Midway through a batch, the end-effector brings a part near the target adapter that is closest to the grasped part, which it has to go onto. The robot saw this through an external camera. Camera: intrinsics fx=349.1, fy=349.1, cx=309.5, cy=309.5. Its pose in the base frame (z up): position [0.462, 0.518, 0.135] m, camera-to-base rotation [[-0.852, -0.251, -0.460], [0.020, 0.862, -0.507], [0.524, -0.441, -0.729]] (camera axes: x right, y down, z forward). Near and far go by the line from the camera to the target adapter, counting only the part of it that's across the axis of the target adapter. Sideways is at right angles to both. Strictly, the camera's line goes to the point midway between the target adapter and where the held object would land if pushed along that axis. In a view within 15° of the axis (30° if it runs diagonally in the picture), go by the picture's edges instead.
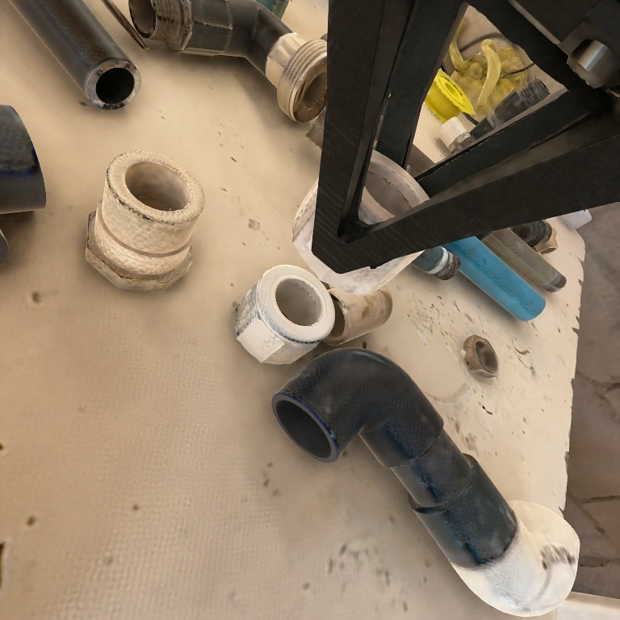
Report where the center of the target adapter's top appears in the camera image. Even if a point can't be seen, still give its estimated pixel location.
(299,301)
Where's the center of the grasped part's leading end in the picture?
(340,249)
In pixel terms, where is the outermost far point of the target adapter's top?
(321,280)
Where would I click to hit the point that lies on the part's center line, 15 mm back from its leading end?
(367,219)
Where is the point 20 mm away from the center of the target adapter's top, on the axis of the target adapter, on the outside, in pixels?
(325,277)
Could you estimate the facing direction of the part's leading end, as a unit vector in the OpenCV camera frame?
[-0.49, 0.50, 0.71]
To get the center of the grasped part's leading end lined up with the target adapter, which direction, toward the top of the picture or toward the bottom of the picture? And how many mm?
3.8 mm down
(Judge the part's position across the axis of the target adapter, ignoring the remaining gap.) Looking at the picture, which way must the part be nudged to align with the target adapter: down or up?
Down
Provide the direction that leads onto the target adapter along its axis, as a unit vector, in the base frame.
[0.00, 0.00, -1.00]
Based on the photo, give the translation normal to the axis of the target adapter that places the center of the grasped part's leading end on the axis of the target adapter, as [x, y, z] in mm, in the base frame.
[-4.3, 0.6, 0.0]
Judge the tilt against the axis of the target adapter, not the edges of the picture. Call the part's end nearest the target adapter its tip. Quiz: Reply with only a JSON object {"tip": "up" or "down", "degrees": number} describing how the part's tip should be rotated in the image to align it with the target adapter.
{"tip": "up", "degrees": 4}
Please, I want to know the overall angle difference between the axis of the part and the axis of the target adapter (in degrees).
4
